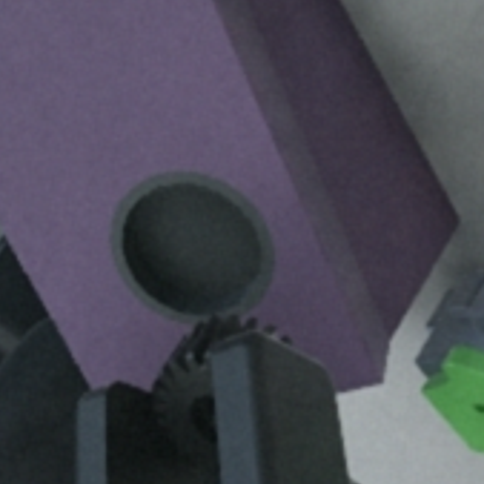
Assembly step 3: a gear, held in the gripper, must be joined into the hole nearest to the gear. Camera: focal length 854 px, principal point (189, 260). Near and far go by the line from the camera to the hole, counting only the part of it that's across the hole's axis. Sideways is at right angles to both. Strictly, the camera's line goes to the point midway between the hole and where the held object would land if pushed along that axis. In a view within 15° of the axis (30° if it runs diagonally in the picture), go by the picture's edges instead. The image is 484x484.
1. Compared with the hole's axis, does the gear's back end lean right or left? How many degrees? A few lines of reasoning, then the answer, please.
Leading end at (243, 375)
10 mm back along its center line: (223, 412)
If it were straight, that would be at (227, 414)
The difference has a component of 3.9 px left
At about 7.05 px/mm, that's 3.9 / 7.05 = 0.6 mm
Its back end leans asin(0.6 / 10) = 3° that way, so its leading end points right
=> 3° left

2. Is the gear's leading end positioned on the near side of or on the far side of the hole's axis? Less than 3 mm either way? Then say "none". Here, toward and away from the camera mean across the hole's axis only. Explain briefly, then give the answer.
Leading end at (243, 375), hole at (190, 251)
Gap along the axis ≈ 18.0 mm
Pushed straight in, it lands at (268, 316)
Its miss has a component of 20.6 px to the far side
Scale that way ≈ 5.01 px/mm
Offset = 20.6 / 5.01 = 4.1 mm
=> Far side

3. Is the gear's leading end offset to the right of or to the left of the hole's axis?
Right
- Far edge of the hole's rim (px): (164, 305)
